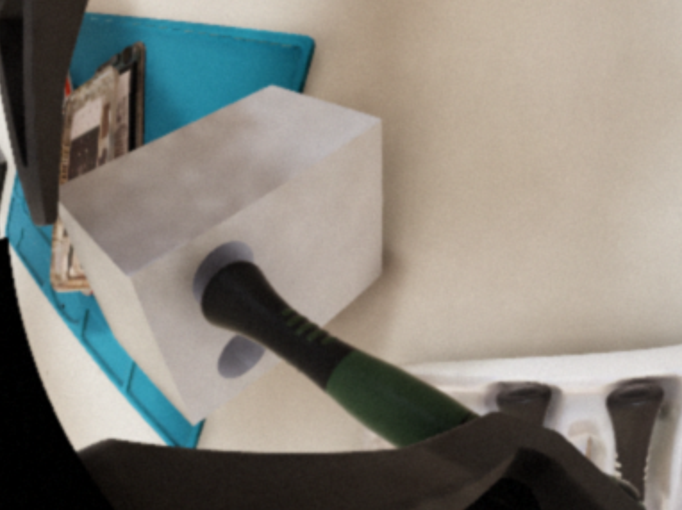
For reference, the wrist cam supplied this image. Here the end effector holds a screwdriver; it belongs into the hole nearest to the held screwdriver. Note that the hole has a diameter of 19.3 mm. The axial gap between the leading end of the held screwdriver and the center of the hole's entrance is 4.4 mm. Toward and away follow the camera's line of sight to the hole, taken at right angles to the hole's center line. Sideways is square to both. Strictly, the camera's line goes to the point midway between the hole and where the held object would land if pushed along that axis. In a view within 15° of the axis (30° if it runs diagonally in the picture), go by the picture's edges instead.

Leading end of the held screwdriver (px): [226, 289]
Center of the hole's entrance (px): [224, 275]
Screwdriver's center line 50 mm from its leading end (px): [396, 405]
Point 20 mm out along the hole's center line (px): [279, 316]
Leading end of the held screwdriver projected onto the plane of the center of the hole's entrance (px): [215, 280]
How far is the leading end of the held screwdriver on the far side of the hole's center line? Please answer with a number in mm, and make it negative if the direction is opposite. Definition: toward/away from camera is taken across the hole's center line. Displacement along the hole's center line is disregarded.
-1.6
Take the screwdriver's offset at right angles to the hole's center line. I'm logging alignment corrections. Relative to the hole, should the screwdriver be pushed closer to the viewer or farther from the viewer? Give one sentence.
It should be pushed farther from the viewer.
